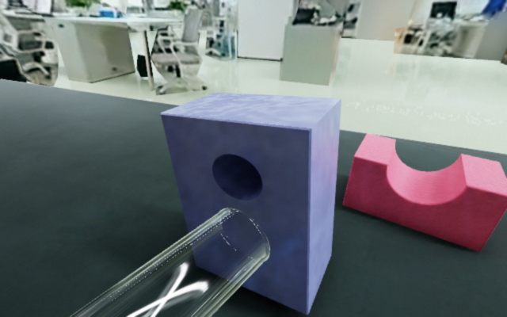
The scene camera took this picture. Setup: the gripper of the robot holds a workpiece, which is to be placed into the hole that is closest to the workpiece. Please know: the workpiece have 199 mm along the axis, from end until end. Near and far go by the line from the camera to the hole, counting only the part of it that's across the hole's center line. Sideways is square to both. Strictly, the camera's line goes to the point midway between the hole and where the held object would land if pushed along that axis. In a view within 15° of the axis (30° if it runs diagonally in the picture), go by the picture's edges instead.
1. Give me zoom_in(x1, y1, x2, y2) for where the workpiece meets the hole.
zoom_in(140, 37, 420, 317)
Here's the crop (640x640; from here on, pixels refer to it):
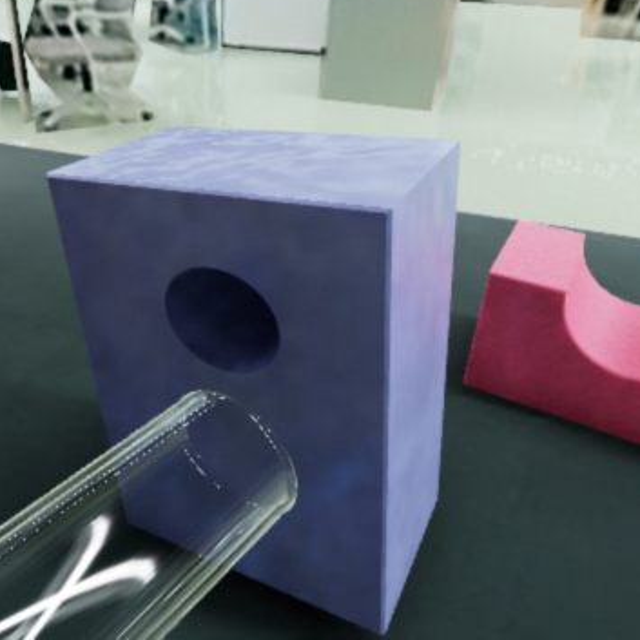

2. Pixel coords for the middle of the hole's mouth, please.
[219, 321]

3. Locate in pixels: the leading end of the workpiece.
[236, 449]

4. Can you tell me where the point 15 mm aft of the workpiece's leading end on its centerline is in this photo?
[151, 521]

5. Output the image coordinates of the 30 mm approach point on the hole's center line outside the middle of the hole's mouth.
[85, 438]

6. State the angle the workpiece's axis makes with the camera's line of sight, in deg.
58

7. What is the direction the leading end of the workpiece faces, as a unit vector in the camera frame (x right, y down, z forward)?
[0.63, -0.37, 0.68]

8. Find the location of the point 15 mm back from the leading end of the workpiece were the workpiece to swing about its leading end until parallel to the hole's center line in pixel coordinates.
[168, 532]

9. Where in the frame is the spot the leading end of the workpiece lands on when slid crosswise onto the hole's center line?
[152, 380]

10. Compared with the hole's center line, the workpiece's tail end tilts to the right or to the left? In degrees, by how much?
8° left

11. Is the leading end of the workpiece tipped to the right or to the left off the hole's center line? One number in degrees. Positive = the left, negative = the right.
-8
